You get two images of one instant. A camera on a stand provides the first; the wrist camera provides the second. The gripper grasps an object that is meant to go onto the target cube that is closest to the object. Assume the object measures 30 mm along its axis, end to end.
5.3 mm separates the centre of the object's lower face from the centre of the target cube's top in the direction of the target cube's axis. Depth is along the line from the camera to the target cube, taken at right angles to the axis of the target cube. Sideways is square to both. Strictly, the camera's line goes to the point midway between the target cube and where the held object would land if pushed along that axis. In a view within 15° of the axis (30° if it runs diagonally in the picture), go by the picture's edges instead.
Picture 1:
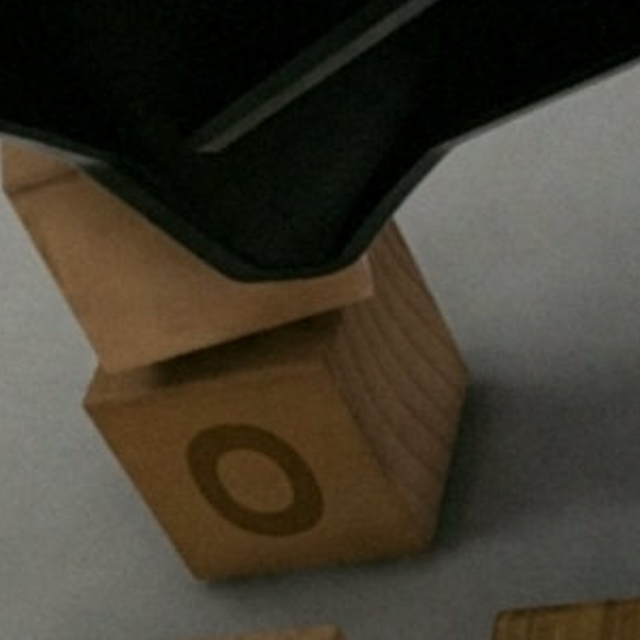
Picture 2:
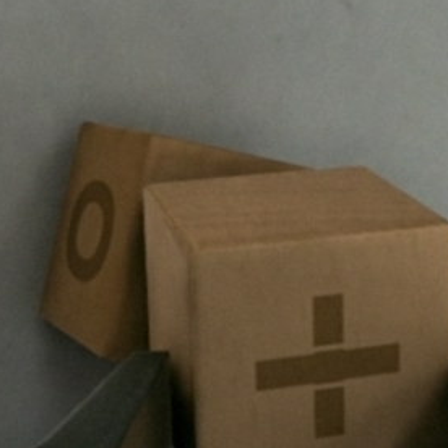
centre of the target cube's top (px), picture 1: [230, 291]
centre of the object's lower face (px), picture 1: [225, 240]
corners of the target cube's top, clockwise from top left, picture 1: [149, 230], [380, 179], [325, 363], [75, 406]
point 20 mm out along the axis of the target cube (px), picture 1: [150, 152]
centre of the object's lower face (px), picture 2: [259, 282]
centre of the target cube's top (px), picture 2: [229, 263]
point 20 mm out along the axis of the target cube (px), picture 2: [299, 289]
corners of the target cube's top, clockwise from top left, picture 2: [151, 130], [348, 175], [302, 386], [99, 361]
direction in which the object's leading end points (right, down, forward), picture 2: [-0.29, -0.19, 0.94]
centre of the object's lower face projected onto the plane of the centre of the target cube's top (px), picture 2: [242, 275]
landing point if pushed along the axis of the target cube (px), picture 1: [245, 276]
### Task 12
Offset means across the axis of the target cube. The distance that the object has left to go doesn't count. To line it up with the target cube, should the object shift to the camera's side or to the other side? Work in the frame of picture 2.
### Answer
the camera's side
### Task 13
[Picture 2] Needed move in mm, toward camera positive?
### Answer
2 mm
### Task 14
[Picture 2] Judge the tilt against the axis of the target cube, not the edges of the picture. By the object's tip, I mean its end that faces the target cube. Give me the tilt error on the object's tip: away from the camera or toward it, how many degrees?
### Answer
Away from the camera, 8°
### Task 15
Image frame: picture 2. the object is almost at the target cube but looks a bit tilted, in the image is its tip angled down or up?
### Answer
its tip is angled up.
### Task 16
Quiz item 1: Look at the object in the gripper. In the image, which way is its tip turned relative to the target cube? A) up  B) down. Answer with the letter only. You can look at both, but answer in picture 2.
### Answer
A
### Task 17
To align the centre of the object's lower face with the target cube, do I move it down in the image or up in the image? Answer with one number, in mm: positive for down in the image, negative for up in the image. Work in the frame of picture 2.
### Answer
-1
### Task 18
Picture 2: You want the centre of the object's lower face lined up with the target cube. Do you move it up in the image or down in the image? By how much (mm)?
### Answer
up, 1 mm
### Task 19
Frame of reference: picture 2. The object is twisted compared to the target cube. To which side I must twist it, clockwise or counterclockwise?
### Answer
Clockwise
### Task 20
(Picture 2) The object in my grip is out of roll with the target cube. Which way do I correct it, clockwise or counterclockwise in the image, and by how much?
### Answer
Clockwise, by 18°.
